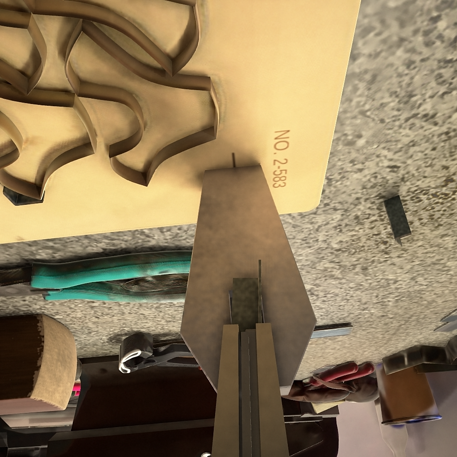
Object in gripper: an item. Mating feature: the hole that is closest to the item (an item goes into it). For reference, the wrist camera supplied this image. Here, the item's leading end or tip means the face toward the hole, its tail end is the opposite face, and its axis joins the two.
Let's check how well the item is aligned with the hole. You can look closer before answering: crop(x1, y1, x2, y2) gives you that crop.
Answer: crop(130, 220, 330, 420)
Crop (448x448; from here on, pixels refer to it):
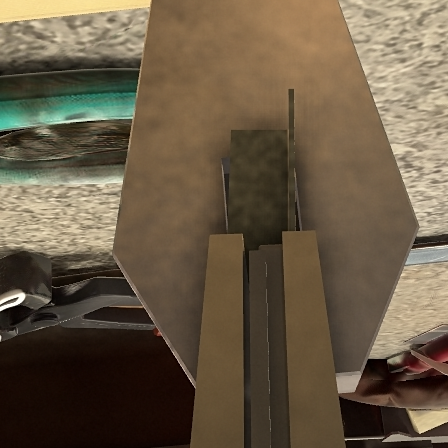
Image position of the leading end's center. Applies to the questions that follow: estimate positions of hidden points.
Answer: (261, 209)
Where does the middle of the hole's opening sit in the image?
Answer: (265, 239)
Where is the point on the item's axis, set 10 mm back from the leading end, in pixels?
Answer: (259, 175)
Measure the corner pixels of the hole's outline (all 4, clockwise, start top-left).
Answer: (221, 157), (293, 151), (313, 329), (234, 336)
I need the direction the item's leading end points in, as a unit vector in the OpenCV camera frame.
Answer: [0.07, 0.60, 0.80]
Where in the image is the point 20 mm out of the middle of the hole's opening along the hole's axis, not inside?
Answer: (262, 195)
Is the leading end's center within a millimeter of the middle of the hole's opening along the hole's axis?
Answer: no
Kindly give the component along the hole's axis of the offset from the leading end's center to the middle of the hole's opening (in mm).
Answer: 7 mm
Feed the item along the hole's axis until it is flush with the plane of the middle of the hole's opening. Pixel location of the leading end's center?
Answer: (263, 224)
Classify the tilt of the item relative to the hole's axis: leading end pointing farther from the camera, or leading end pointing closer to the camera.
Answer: closer
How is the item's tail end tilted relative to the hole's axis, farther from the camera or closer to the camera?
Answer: farther
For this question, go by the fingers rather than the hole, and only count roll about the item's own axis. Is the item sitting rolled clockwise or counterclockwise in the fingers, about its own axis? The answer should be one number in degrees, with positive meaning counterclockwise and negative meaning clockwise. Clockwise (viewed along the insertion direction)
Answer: -2
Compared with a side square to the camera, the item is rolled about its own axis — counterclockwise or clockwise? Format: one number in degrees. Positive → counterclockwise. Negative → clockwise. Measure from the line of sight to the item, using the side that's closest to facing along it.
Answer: -5
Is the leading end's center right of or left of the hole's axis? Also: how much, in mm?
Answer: 0 mm
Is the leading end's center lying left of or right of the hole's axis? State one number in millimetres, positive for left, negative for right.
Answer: 0
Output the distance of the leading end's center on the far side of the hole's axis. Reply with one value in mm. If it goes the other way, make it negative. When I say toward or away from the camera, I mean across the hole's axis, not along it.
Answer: 2
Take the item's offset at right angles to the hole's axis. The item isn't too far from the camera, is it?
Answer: Yes, it is.
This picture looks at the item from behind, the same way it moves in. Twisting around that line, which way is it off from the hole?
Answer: Clockwise.
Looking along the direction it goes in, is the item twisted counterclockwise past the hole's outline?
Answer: No.
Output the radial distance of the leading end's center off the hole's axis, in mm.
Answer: 2 mm
